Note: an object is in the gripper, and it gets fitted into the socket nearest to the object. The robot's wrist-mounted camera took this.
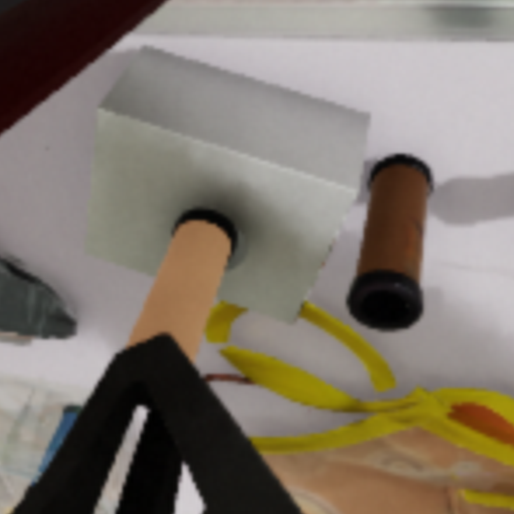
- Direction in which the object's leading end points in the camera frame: [0.28, -0.64, 0.71]
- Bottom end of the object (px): (207, 231)
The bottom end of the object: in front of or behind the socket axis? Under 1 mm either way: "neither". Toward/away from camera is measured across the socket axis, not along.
In front
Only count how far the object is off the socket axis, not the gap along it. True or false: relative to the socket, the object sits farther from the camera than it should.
False
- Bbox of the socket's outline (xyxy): [170, 212, 246, 271]
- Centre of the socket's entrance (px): (208, 243)
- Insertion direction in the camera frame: [0.29, -0.64, 0.71]
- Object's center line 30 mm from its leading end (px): (177, 308)
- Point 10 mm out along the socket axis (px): (199, 266)
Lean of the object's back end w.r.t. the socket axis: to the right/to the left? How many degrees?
Right, 0.5°
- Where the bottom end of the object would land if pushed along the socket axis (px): (207, 230)
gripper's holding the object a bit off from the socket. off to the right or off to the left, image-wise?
to the left
